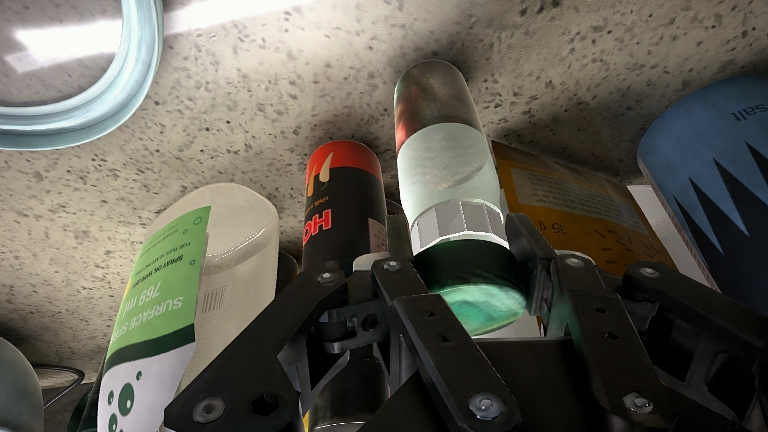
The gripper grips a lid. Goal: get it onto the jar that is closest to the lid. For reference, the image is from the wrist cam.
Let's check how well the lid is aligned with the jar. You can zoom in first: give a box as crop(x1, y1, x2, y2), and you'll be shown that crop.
crop(370, 180, 550, 360)
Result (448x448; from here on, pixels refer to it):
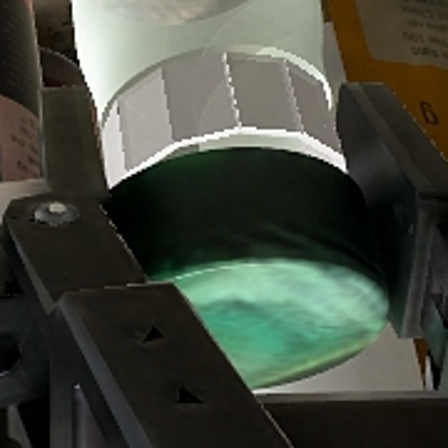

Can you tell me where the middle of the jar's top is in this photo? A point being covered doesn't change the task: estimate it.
(230, 198)

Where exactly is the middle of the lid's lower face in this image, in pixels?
(222, 226)

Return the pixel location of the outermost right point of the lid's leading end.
(369, 204)

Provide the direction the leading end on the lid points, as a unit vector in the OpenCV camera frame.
[-0.03, -0.78, 0.62]

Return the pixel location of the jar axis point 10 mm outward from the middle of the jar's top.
(241, 256)

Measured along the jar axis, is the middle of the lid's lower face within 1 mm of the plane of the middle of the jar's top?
no

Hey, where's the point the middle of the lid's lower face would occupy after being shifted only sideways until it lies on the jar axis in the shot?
(237, 233)

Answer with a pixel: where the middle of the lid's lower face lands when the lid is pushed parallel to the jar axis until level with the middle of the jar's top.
(215, 191)

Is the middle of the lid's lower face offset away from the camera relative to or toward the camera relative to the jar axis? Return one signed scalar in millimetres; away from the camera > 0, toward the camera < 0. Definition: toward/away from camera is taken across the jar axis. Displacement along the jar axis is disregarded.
-3

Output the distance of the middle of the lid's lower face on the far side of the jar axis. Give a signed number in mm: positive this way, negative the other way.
-3

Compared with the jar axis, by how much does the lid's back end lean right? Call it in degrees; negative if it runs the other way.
-2
